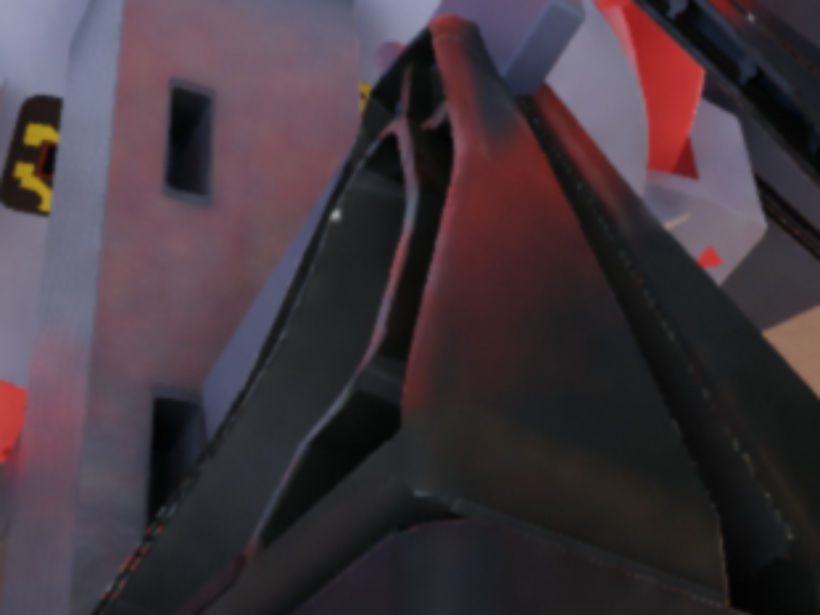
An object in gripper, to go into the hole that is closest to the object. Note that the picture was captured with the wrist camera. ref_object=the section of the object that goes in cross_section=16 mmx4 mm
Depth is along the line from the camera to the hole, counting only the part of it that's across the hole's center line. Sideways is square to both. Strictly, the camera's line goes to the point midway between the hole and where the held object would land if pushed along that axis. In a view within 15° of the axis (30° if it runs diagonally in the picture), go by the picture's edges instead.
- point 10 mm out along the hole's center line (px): (207, 423)

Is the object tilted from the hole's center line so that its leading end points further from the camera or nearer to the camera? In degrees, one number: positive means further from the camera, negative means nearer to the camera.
-21.8

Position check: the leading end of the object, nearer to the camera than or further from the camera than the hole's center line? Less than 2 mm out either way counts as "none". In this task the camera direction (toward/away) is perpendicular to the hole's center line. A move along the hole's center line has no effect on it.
further

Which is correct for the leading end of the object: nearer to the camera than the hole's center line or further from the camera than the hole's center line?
further
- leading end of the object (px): (220, 434)
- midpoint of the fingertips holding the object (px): (450, 75)
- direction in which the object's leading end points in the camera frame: [-0.53, 0.78, 0.33]
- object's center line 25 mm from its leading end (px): (335, 255)

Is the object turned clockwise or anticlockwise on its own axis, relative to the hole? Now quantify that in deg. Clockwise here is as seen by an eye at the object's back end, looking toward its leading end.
3.6° clockwise

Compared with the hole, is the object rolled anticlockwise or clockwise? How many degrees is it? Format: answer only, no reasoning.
3.6° clockwise
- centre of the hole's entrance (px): (174, 469)
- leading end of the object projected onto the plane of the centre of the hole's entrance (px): (204, 456)
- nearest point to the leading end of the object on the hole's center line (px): (190, 447)
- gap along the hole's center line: 4.8 mm

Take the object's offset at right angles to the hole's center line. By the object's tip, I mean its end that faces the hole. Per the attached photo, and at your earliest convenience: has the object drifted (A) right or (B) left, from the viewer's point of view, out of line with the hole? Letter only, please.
A

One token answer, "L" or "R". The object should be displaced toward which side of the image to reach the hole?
L
